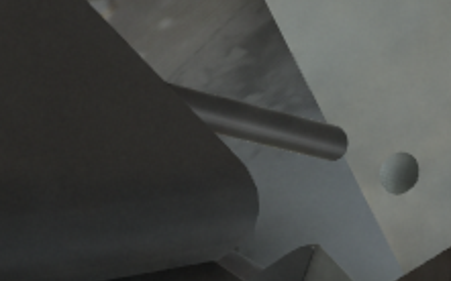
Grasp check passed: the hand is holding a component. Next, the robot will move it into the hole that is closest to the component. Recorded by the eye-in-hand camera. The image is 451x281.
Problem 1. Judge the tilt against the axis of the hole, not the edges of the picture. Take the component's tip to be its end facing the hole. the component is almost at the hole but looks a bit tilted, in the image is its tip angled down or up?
its tip is angled up.
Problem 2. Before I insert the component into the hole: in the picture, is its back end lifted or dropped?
Dropped
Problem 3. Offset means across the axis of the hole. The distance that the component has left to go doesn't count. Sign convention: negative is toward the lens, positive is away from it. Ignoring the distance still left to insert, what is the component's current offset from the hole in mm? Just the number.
1.7
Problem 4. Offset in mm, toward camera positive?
-1.7 mm
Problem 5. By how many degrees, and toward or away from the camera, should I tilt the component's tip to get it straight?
2 degrees, toward the camera.
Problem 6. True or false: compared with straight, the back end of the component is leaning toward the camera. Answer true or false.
true
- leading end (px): [335, 144]
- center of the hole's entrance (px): [399, 173]
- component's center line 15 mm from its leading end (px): [259, 122]
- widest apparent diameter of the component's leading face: 36 px
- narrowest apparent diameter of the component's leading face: 31 px
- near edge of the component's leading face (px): [350, 150]
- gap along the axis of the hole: 11.5 mm
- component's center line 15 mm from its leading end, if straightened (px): [259, 113]
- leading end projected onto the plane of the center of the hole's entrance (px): [390, 166]
